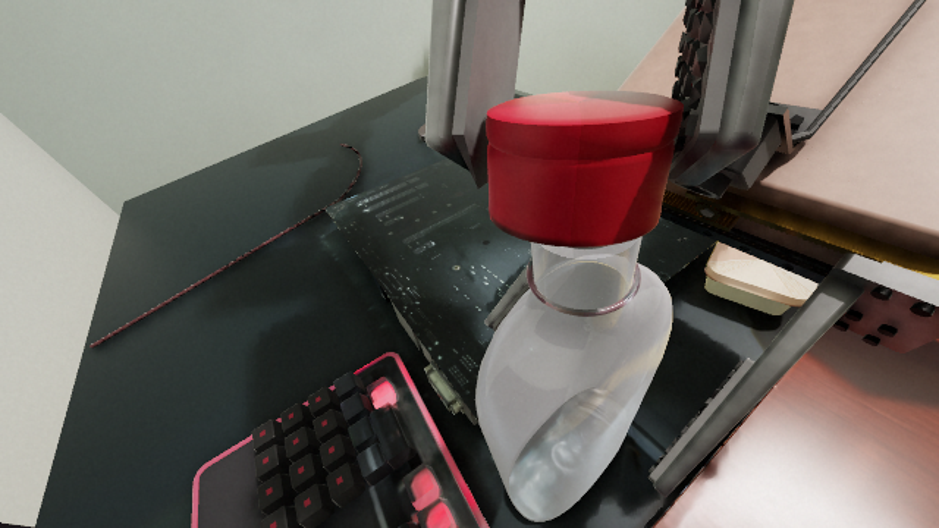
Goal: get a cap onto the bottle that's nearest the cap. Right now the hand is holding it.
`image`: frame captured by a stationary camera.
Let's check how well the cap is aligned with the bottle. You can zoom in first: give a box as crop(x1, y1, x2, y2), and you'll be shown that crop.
crop(400, 80, 750, 430)
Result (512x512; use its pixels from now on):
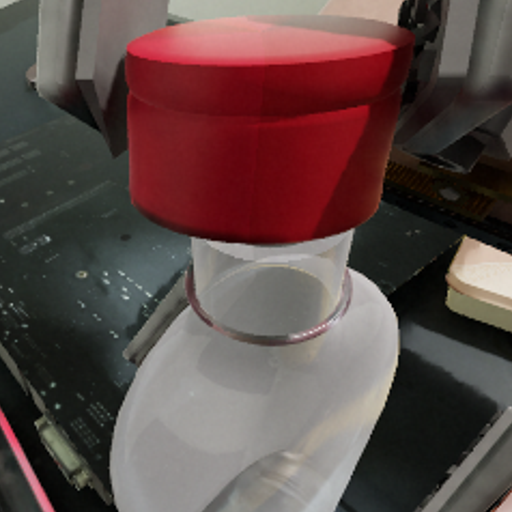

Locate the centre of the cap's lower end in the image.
(246, 184)

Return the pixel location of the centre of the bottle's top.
(269, 205)

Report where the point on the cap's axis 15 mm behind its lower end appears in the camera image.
(257, 60)

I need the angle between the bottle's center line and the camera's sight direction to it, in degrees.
51°

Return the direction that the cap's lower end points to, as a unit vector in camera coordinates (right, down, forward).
[0.08, 0.84, 0.54]

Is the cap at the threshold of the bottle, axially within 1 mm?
No

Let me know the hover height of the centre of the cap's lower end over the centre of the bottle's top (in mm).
12.2 mm

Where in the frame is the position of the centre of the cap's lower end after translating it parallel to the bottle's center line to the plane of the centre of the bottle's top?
(244, 253)

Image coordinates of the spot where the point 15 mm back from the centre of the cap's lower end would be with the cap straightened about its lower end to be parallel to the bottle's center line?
(248, 71)

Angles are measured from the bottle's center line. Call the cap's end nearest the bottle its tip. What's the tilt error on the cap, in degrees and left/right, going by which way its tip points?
3° left

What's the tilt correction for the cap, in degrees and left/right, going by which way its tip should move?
3° right

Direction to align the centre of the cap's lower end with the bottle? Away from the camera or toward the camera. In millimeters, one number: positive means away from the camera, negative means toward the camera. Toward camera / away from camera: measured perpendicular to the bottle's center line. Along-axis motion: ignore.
10.8

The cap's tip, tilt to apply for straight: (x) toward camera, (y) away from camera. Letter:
y

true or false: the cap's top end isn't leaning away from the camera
false

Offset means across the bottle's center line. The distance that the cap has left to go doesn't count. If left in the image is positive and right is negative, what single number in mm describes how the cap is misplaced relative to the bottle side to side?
+3.2 mm

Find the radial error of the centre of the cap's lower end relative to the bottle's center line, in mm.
11.3 mm
